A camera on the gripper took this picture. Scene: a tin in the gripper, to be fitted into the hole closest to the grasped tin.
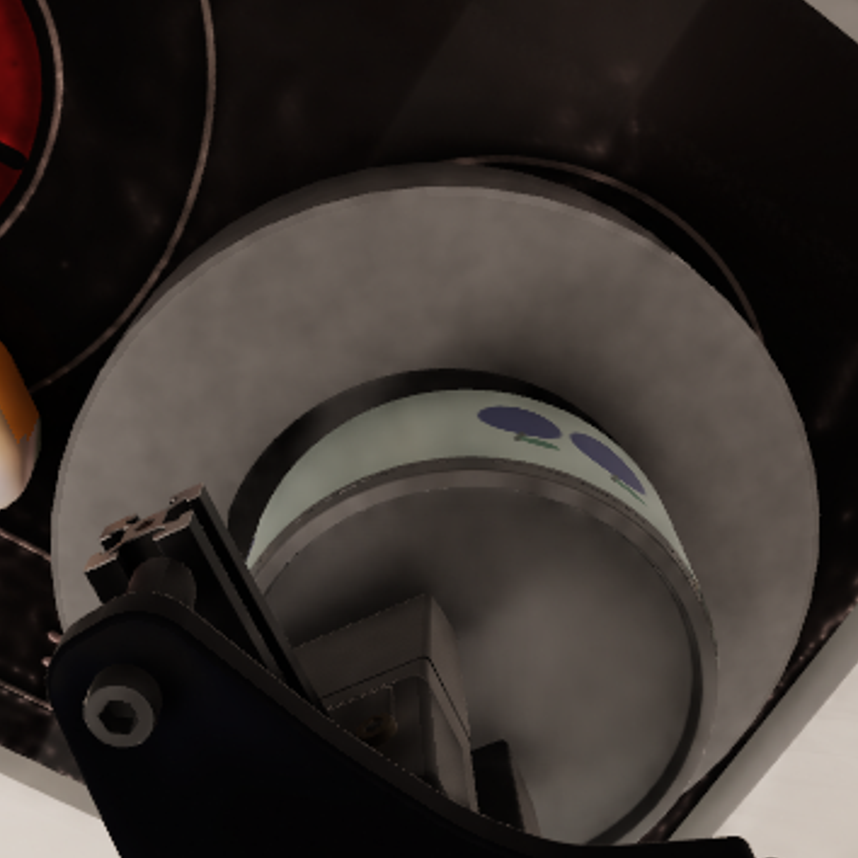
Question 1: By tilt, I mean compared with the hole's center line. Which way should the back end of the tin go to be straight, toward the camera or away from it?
Away from the camera, by 2°.

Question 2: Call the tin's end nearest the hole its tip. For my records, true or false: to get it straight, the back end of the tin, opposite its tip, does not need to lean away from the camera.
False

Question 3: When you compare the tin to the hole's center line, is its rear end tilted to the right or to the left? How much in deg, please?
left, 3°

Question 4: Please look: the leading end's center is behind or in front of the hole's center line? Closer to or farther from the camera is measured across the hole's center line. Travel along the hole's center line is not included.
behind

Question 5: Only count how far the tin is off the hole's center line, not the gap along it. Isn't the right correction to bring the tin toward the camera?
Yes
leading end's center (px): (465, 600)
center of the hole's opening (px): (442, 584)
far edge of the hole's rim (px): (472, 764)
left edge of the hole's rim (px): (222, 619)
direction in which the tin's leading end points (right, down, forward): [-0.05, -0.42, 0.91]
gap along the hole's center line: 5 mm
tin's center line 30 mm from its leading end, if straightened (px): (484, 713)
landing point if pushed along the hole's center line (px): (462, 585)
